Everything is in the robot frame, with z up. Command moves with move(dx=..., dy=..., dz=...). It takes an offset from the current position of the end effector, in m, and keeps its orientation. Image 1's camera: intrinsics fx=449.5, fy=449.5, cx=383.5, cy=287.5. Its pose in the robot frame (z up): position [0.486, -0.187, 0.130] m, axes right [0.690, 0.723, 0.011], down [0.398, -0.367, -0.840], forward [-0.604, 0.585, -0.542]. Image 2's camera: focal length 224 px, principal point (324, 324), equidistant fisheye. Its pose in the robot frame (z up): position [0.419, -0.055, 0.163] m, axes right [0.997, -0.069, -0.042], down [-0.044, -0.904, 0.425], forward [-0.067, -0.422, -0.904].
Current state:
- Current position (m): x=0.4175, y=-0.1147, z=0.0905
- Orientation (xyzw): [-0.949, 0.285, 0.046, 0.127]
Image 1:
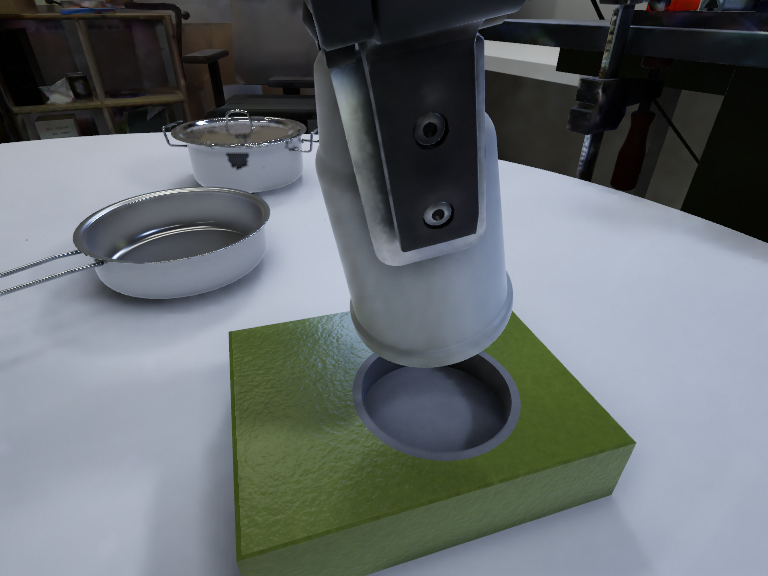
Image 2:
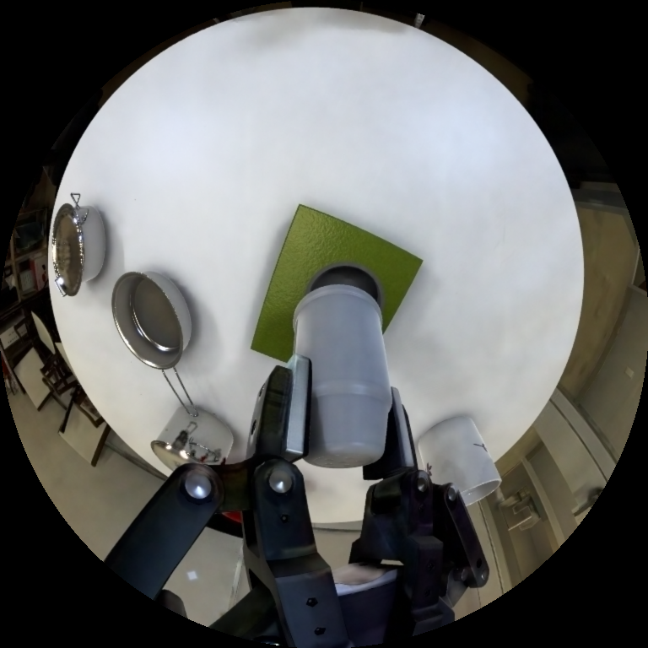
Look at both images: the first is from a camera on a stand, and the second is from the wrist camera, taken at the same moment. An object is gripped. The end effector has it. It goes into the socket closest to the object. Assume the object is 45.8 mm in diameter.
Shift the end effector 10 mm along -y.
move(dx=0.0000, dy=-0.0100, dz=0.0000)

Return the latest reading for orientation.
[-0.949, 0.285, 0.046, 0.127]
